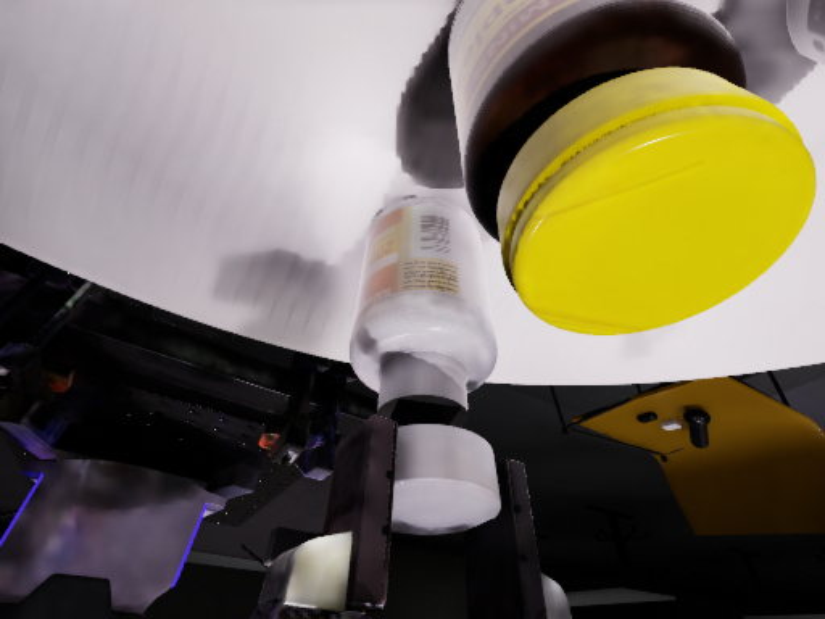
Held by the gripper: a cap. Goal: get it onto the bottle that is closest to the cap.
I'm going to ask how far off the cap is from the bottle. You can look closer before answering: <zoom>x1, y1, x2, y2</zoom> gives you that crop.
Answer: <zoom>340, 340, 550, 550</zoom>
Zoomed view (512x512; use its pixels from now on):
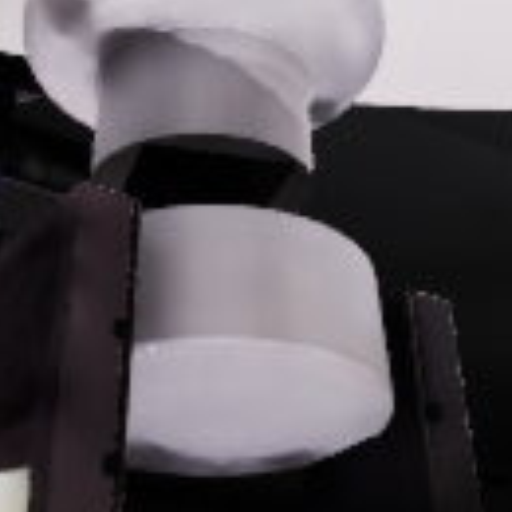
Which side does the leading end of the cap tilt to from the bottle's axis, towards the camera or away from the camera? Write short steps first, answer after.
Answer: If it were straight, the cap would be seen about 70° from end-on
It's seen about 64° from end-on
Its rear end leans 70 - 64 = 6° towards the camera, so its leading end points away from the camera
So: Away
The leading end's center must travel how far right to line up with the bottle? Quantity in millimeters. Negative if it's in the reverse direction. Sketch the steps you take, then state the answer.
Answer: Leading end at (210, 290), bottle at (201, 188)
Gap along the axis ≈ 16.5 mm
Pushed straight on, it lands at (210, 164)
Its miss has a component of 8.7 px right
Scale that way ≈ 7.39 px/mm
Offset = 8.7 / 7.39 = 1.2 mm
So: -1.2
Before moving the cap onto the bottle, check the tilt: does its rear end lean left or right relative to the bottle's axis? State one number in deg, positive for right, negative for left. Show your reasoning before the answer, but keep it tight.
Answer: Leading end at (210, 290)
10 mm back along its center line: (212, 376)
If it were straight, that would be at (210, 379)
The difference has a component of 1.5 px right
At about 8.84 px/mm, that's 1.5 / 8.84 = 0.2 mm
Its rear end leans asin(0.2 / 10) = 1° that way, so its leading end points left
So: 1
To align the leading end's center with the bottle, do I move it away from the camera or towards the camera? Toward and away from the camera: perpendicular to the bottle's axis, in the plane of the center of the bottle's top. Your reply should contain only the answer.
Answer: Away
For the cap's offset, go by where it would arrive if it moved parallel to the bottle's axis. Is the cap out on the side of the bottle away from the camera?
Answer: No
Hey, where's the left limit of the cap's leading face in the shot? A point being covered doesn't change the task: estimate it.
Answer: (49, 290)
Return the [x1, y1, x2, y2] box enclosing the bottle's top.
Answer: [91, 133, 313, 233]
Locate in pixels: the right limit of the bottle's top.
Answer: (314, 189)
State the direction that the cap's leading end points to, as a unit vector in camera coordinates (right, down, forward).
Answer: [0.01, -0.68, 0.73]
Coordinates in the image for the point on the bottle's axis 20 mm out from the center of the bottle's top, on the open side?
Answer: (201, 339)
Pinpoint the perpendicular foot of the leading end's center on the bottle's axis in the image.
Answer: (201, 310)
